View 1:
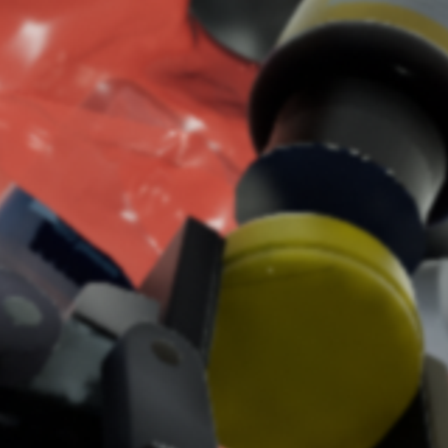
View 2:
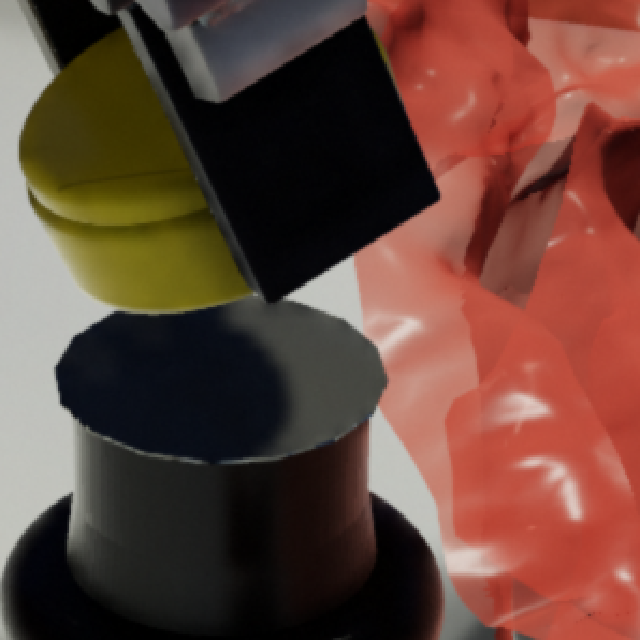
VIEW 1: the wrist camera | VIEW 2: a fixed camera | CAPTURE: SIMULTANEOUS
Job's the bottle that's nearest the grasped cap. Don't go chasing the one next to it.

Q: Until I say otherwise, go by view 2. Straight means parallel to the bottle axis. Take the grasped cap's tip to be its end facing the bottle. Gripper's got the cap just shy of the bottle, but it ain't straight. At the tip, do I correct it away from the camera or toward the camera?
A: Toward

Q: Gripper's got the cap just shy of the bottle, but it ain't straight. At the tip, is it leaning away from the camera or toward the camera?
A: Away

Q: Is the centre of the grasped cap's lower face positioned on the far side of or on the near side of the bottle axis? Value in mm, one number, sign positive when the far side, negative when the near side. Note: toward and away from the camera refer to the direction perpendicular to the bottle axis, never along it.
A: 4

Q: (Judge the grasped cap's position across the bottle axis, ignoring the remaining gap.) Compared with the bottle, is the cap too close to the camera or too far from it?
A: Too far

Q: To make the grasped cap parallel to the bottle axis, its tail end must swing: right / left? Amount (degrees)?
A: right, 21°

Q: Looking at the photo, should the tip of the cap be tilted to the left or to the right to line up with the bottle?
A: To the left.
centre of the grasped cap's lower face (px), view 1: (298, 319)
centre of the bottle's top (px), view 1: (327, 225)
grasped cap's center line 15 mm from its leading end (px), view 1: (296, 370)
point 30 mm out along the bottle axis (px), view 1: (276, 346)
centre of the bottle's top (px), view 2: (220, 373)
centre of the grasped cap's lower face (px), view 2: (239, 197)
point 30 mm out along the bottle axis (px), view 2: (220, 125)
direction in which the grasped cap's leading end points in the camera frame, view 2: [0.35, 0.76, 0.55]
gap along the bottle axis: 20 mm
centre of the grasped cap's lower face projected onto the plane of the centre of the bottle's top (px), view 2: (239, 356)
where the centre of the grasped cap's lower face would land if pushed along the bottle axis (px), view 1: (329, 243)

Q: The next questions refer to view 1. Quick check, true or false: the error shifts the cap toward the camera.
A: False

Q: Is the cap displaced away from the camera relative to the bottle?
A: Yes
